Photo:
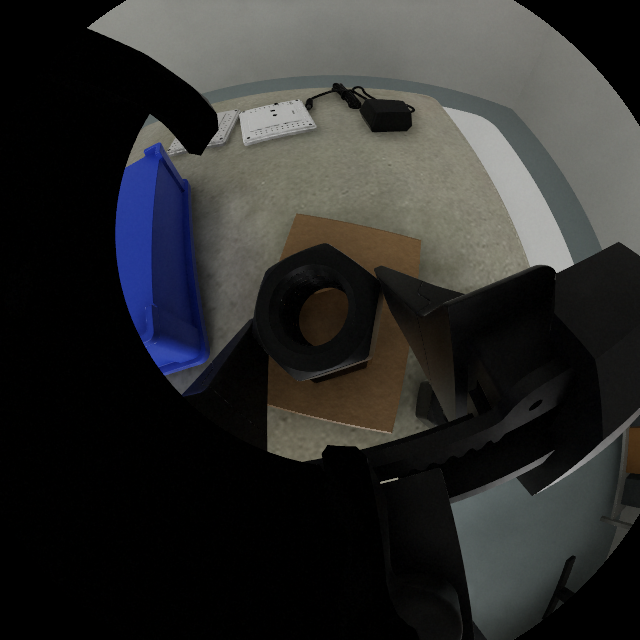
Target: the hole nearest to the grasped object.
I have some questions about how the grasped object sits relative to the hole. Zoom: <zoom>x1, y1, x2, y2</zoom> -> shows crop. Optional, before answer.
<zoom>220, 200, 430, 410</zoom>
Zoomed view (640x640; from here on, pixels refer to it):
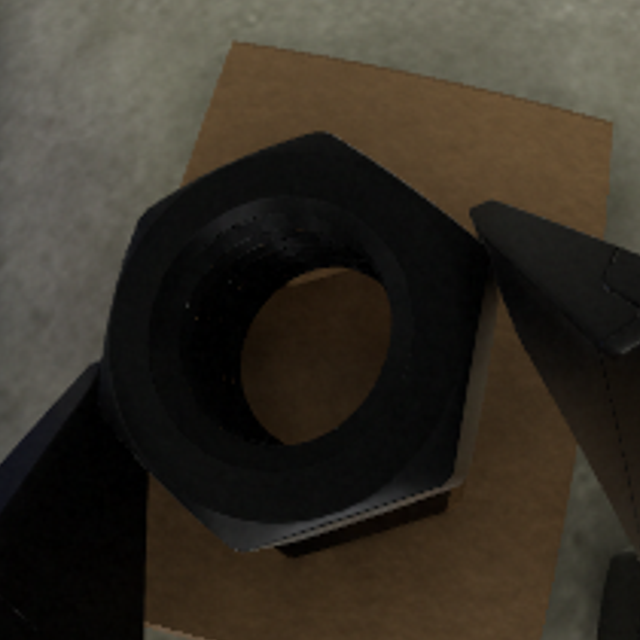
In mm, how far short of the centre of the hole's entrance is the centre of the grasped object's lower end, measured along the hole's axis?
Unclear when looking along the axis: probably 8 to 24 mm. A look from the side would settle it.
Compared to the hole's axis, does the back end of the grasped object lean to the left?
Yes
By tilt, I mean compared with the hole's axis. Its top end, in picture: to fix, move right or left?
right
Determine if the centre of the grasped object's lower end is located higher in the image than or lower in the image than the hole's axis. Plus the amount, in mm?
1 mm higher
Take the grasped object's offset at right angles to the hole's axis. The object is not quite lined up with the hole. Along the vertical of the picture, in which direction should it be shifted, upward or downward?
Downward
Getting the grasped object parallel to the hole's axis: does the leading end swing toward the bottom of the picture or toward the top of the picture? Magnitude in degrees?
6° down
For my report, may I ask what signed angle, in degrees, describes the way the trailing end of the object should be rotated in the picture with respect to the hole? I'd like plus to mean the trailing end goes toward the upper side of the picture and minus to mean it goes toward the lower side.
+6°
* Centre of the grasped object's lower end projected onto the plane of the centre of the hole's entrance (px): (329, 382)
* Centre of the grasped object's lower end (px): (329, 362)
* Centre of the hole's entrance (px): (330, 387)
